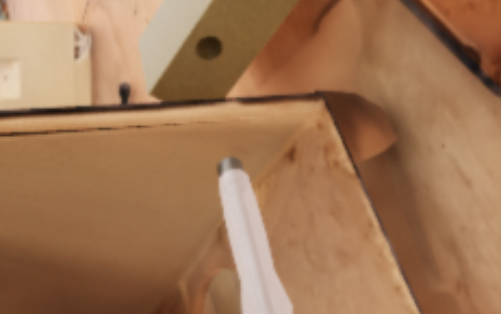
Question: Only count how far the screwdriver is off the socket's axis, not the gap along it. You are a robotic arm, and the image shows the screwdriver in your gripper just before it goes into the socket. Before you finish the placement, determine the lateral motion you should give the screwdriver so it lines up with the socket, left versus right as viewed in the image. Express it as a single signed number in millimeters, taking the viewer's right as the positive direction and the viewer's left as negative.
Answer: +5.8 mm

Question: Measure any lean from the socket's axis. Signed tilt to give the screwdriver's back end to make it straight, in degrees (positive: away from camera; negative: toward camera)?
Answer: +2°

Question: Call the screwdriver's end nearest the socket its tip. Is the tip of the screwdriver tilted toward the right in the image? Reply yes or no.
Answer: yes

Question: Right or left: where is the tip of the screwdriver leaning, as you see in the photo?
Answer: right
